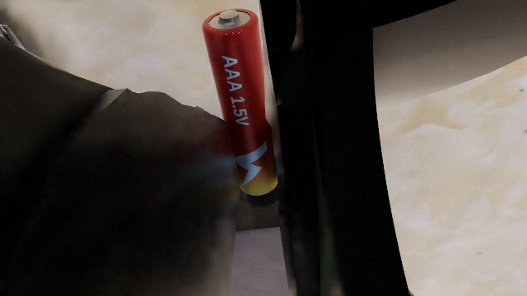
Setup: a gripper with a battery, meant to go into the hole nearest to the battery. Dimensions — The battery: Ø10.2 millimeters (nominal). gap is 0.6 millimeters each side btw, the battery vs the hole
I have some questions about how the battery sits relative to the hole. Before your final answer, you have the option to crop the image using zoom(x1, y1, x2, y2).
zoom(130, 20, 370, 260)
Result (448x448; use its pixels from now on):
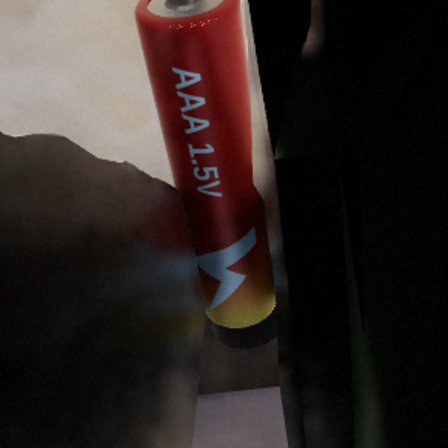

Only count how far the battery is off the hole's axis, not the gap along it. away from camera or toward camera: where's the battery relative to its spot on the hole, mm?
toward camera, 1.7 mm

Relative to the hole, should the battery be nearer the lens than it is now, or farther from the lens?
Farther

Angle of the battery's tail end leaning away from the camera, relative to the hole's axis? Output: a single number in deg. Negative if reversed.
1.9

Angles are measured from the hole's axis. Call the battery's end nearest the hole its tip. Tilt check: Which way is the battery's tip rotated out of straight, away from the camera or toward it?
The tip is rotated 1.9° toward the camera.

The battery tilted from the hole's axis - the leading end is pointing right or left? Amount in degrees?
left, 8.3 deg

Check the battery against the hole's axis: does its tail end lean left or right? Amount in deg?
right, 8.3 deg
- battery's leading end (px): [240, 302]
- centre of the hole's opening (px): [249, 315]
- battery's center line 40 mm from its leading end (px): [191, 30]
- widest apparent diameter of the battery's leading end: 74 px
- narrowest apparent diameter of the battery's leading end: 55 px
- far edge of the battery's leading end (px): [229, 277]
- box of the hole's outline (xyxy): [211, 284, 288, 349]
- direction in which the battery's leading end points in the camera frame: [0.11, 0.72, 0.68]
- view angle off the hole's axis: 38.0 deg
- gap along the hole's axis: 5.7 mm
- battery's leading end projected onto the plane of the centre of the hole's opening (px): [250, 325]
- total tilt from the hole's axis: 8.5 deg
